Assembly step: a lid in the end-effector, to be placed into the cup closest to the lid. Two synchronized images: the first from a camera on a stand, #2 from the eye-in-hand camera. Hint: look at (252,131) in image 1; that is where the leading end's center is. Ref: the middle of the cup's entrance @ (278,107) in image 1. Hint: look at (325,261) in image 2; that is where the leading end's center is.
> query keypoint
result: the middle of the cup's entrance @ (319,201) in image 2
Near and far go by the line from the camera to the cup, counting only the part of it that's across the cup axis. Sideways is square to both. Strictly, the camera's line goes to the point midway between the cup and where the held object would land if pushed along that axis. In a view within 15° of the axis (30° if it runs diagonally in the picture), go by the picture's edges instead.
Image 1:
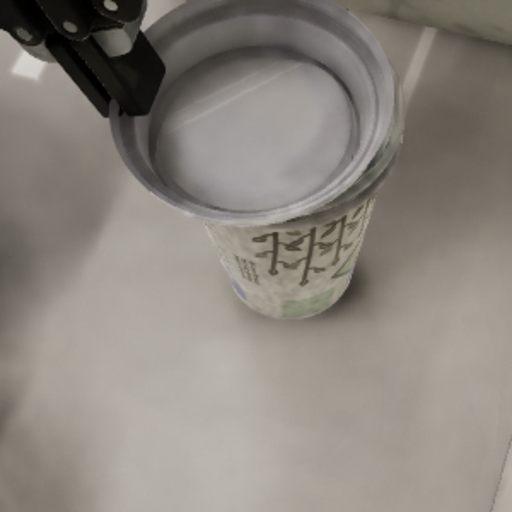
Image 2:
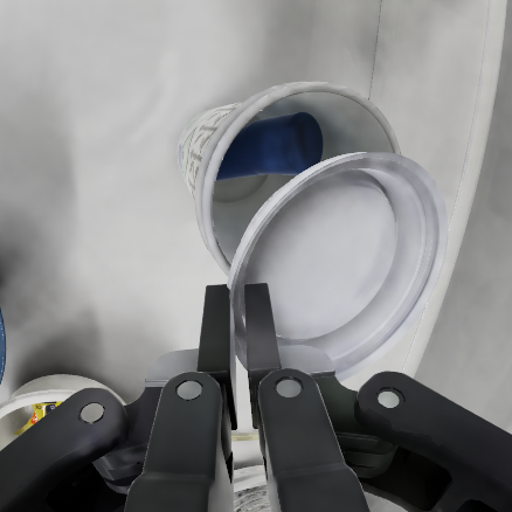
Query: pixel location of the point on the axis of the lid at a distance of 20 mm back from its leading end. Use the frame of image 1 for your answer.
(248,96)

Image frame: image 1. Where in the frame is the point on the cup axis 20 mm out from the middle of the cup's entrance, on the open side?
(275,71)

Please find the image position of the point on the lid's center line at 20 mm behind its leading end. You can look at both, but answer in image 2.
(357,287)

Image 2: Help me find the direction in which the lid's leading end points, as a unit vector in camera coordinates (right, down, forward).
[-0.47, -0.49, 0.73]

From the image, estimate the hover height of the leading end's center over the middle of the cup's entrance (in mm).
11.5 mm

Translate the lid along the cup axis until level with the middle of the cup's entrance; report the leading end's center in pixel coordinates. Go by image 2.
(309,249)

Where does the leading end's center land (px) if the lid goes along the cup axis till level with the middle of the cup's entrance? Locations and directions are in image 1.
(255,151)

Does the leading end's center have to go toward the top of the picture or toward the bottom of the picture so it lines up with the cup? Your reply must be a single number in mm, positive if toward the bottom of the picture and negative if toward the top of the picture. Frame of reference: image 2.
-17.8

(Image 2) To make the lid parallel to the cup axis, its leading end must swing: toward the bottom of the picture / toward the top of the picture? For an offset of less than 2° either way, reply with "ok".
ok

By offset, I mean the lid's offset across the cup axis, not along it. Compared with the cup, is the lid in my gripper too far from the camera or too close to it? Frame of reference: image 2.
It's too far from the camera.

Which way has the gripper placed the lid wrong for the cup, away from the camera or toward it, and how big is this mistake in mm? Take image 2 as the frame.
Away from the camera, 9.3 mm.

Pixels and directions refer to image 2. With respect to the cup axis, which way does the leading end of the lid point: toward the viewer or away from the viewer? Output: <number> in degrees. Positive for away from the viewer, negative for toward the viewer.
-1.0
